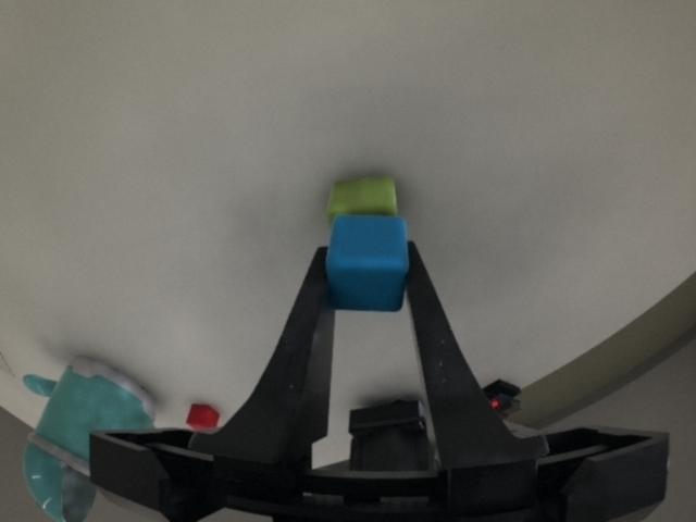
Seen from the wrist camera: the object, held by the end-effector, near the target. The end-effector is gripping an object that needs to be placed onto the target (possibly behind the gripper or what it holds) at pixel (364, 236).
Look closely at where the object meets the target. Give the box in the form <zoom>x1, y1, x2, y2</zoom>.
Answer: <zoom>280, 170, 450, 340</zoom>
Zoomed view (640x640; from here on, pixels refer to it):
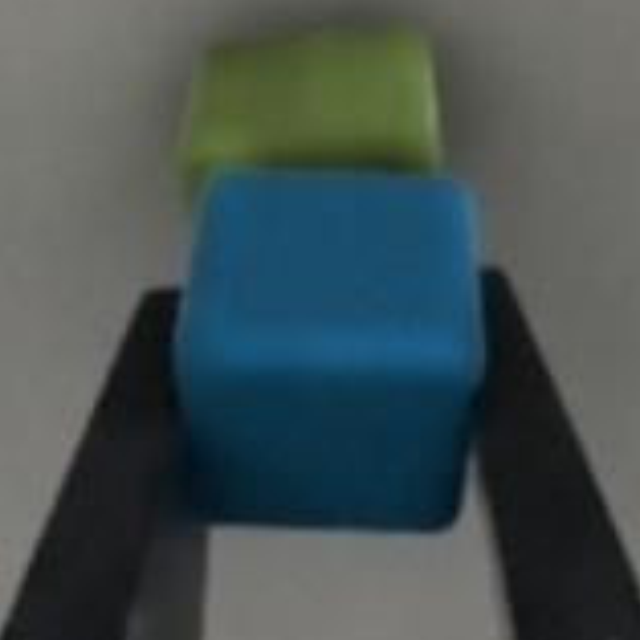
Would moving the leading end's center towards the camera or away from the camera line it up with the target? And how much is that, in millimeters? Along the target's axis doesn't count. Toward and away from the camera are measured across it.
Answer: 0 mm
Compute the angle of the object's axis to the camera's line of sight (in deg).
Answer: 41.0 deg
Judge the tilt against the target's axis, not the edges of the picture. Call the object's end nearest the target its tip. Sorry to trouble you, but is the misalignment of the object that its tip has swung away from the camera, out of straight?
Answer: No
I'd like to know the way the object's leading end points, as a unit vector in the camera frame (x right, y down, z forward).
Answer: [0.07, -0.70, 0.71]
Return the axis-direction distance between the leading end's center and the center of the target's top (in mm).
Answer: 1 mm
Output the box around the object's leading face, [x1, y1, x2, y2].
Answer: [205, 160, 468, 351]
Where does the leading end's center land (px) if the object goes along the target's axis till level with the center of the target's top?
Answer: [335, 254]
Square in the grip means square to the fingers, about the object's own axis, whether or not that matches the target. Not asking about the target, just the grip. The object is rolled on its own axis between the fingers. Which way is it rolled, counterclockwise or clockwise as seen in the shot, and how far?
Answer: Clockwise, 7.4°
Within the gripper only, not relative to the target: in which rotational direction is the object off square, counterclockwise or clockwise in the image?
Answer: Clockwise
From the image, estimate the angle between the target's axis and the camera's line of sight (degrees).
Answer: 36.9 deg
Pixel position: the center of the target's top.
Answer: [318, 250]
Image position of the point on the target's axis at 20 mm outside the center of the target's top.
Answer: [310, 380]
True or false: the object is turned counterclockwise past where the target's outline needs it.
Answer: False
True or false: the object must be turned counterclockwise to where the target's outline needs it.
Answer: True
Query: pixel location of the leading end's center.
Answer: [335, 261]
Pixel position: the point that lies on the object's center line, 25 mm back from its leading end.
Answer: [326, 443]
